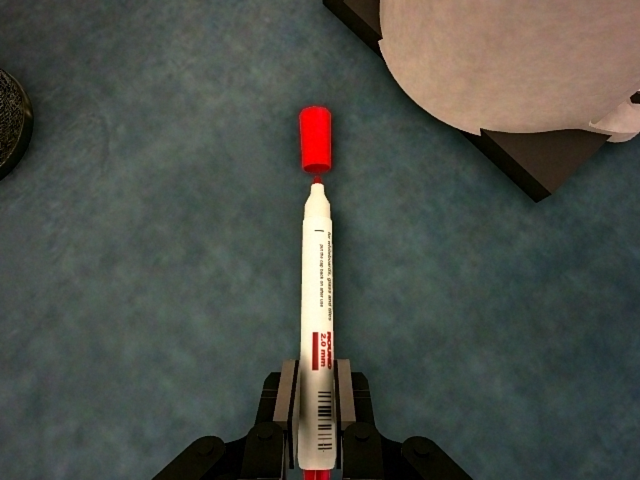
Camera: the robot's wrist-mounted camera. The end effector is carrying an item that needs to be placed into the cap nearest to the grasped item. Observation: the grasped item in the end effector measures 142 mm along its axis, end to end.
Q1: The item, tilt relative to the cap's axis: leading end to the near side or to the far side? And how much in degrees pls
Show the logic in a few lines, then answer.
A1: If it were straight, the item would be seen about 71° from end-on
It's seen about 59° from end-on
Its tail end leans 71 - 59 = 12° to the near side, so its leading end points to the far side
Answer: Far side, 12°
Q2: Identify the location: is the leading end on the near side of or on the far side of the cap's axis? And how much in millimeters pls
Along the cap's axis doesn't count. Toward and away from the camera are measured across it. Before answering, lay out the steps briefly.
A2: Leading end at (317, 176), cap at (316, 168)
Gap along the axis ≈ 6.5 mm
Pushed straight in, it lands at (317, 164)
Its miss has a component of 3.6 px to the near side
Scale that way ≈ 0.67 px/mm
Offset = 3.6 / 0.67 = 5.4 mm
Answer: Near side, 5.4 mm
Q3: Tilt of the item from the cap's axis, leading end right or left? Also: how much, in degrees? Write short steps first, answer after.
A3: Leading end at (317, 176)
50 mm back along its center line: (317, 267)
If it were straight, that would be at (320, 271)
The difference has a component of 3.3 px left
At about 2.04 px/mm, that's 3.3 / 2.04 = 1.6 mm
Its tail end leans asin(1.6 / 50) = 2° that way, so its leading end points right
Answer: Right, 2°
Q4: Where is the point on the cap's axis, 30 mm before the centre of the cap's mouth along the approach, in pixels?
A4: (318, 222)
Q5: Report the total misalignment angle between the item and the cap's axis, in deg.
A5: 11°
